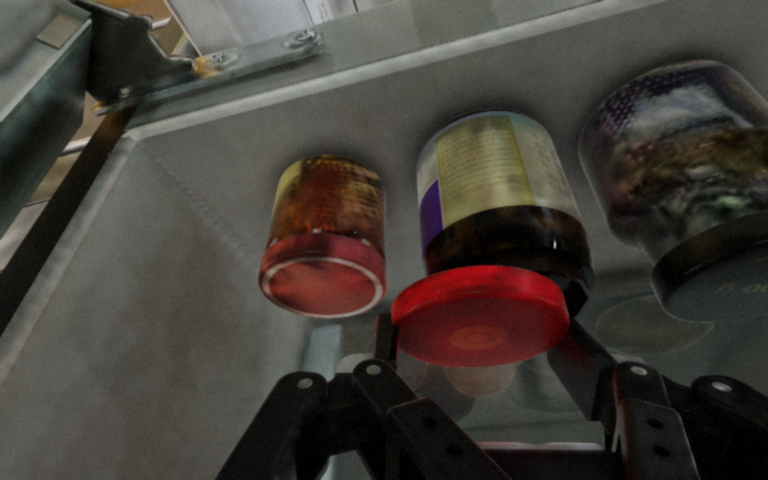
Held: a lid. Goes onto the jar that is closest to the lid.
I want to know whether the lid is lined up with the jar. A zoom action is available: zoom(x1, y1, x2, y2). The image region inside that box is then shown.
zoom(300, 90, 690, 480)
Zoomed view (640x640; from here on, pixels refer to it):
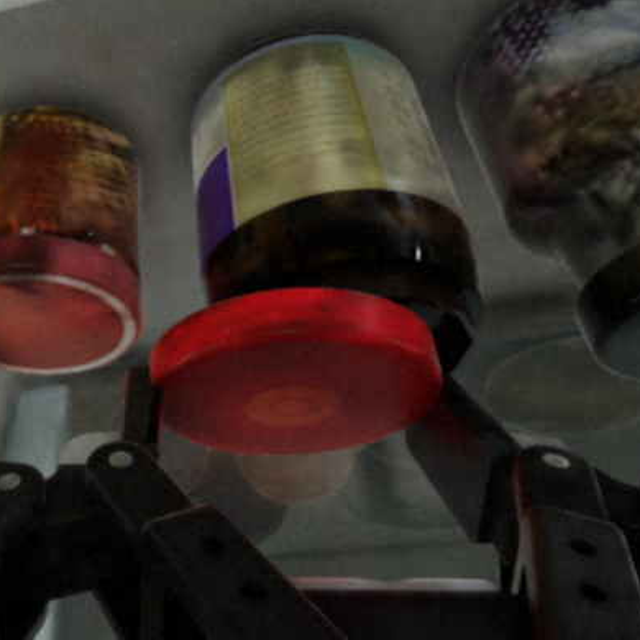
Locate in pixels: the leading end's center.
(286, 362)
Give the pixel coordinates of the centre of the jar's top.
(350, 361)
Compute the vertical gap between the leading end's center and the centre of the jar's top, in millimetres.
3 mm
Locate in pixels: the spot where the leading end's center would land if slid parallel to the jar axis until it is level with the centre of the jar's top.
(285, 353)
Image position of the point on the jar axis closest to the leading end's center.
(352, 370)
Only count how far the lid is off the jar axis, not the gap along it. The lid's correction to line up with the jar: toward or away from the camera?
Away
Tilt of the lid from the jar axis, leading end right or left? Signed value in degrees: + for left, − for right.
-1
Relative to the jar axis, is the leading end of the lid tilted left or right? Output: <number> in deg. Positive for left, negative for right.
-1
